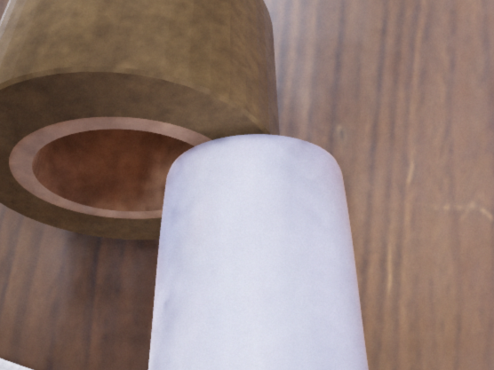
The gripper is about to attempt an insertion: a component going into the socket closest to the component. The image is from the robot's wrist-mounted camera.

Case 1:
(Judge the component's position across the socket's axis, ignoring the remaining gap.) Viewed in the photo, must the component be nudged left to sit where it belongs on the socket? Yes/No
Yes
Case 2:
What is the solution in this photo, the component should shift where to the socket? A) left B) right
A
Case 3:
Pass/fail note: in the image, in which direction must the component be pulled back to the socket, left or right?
Left
